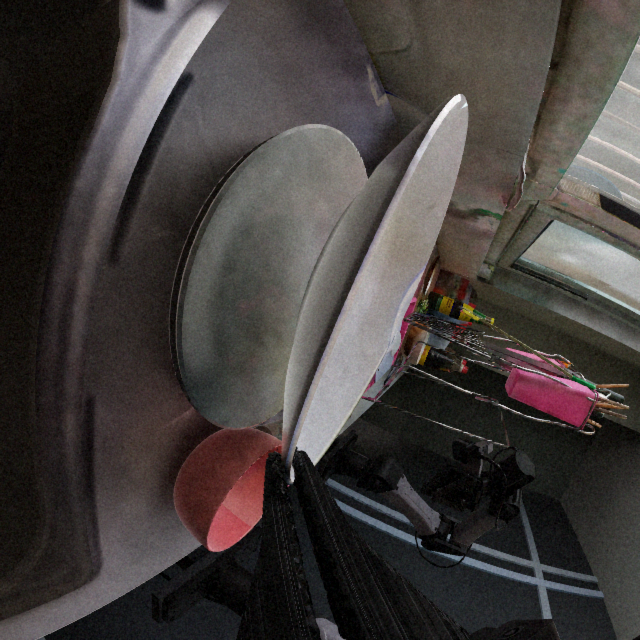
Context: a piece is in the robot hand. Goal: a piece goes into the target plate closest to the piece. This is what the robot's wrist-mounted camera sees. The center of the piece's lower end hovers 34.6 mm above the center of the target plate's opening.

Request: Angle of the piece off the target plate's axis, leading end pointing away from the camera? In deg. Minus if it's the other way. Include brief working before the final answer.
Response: Leading end at x=349, y=278
20 mm back along its center line: x=383, y=293
If it were straight, that would be at x=384, y=290
The difference has a component of 0.9 px away from the camera
At about 0.46 px/mm, that's 0.9 / 0.46 = 2.0 mm
Its tail end leans asin(2.0 / 20) = 6° that way, so its leading end points towards the camera
Answer: -6
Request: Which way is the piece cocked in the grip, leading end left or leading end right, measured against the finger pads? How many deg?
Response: Left, 46 deg
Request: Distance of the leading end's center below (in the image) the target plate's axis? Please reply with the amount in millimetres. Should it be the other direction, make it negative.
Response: -14.6
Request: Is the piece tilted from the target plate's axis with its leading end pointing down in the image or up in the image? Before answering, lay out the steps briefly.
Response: Leading end at x=349, y=278
20 mm back along its center line: x=383, y=293
If it were straight, that would be at x=384, y=290
The difference has a component of 3.2 px down in the image
At about 1.97 px/mm, that's 3.2 / 1.97 = 1.6 mm
Its tail end leans asin(1.6 / 20) = 5° that way, so its leading end points up in the image
Answer: Up
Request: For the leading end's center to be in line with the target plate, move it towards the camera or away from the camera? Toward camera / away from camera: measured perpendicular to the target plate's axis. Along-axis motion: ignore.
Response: Away
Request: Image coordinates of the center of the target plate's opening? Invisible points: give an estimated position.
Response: x=306, y=289
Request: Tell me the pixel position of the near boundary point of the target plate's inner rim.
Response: x=199, y=261
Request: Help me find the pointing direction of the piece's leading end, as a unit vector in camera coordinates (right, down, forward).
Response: [-0.86, -0.43, 0.28]
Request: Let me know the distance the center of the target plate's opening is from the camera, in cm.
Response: 20.3 cm
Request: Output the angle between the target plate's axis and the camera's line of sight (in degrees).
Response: 63 deg
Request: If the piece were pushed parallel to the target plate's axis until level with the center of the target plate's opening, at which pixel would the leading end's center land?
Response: x=294, y=259
